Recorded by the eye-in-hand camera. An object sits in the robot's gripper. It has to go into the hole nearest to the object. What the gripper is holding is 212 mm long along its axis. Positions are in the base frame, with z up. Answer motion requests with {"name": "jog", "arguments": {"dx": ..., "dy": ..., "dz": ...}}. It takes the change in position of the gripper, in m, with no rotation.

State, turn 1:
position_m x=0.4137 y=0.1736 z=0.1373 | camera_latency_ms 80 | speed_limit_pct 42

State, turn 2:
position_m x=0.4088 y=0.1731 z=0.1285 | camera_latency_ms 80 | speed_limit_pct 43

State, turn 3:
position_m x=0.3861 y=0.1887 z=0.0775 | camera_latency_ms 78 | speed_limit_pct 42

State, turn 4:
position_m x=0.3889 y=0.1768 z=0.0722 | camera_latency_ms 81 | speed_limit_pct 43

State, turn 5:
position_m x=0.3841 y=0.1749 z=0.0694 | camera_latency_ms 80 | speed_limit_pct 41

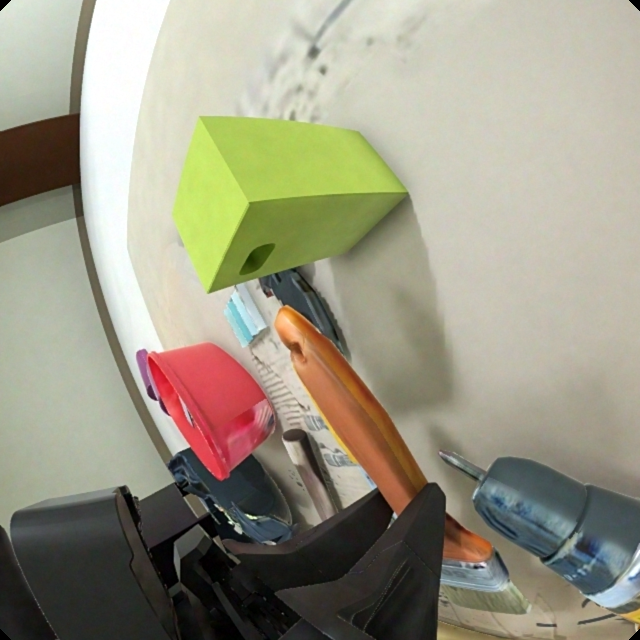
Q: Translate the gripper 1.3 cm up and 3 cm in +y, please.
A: {"name": "jog", "arguments": {"dx": 0.0000, "dy": 0.0300, "dz": 0.0130}}

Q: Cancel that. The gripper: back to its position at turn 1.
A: {"name": "jog", "arguments": {"dx": 0.0296, "dy": -0.0013, "dz": 0.0679}}
